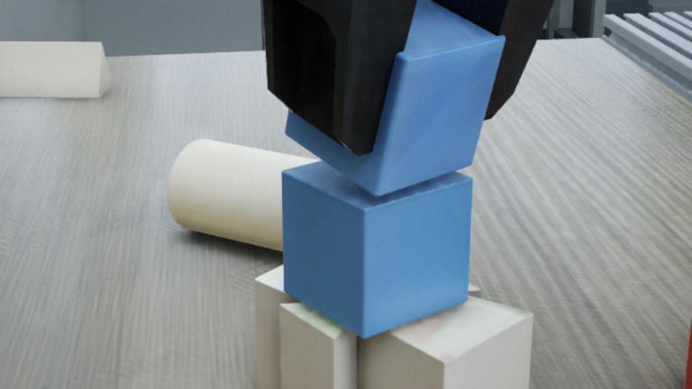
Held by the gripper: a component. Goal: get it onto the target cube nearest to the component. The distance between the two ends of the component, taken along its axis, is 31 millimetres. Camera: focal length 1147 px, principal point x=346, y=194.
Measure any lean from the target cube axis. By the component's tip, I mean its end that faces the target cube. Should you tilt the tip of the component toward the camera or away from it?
toward
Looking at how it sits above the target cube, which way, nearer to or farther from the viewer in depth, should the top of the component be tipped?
Away from the viewer
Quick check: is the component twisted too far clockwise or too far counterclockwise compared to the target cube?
counterclockwise
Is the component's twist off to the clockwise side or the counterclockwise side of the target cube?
counterclockwise
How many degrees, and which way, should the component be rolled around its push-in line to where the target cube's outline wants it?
6° clockwise.
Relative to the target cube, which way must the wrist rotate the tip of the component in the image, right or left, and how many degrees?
Right, 11 degrees
